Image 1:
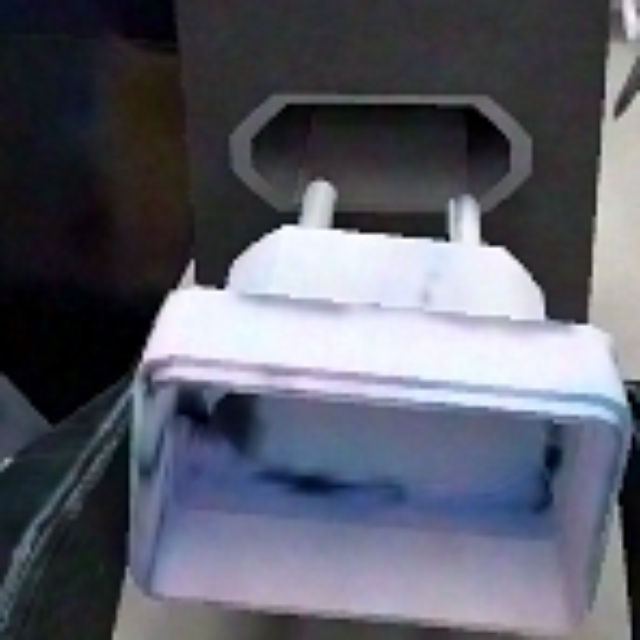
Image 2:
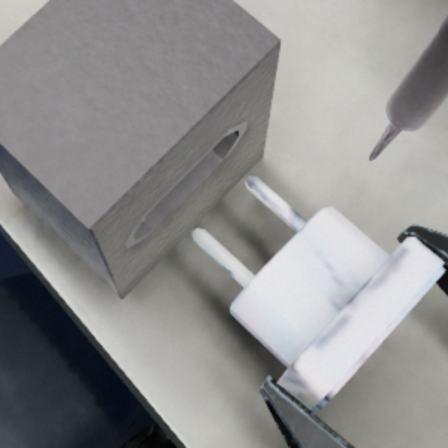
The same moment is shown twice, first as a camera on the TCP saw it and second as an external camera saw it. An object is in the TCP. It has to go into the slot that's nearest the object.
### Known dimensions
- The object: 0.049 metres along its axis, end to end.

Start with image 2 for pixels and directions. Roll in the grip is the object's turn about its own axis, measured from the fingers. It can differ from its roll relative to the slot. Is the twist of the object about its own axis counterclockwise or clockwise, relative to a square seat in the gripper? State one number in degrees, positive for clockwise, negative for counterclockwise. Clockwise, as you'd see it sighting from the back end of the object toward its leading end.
4
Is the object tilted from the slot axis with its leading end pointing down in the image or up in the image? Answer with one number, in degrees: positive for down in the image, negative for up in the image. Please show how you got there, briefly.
Leading end at (221, 204)
30 mm back along its center line: (315, 289)
If it were straight, that would be at (315, 290)
The difference has a component of 0.7 px up in the image
At about 4.29 px/mm, that's 0.7 / 4.29 = 0.2 mm
Its back end leans asin(0.2 / 30) = 0° that way
So: 0
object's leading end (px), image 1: (392, 193)
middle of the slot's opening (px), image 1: (381, 155)
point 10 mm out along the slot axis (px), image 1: (377, 195)
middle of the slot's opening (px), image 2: (187, 184)
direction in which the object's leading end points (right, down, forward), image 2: [-0.71, -0.65, 0.27]
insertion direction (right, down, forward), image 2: [-0.71, -0.65, 0.27]
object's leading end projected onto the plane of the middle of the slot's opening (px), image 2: (193, 179)
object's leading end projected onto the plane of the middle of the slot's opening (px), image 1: (395, 155)
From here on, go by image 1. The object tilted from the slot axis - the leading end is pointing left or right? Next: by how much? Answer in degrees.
0 degrees
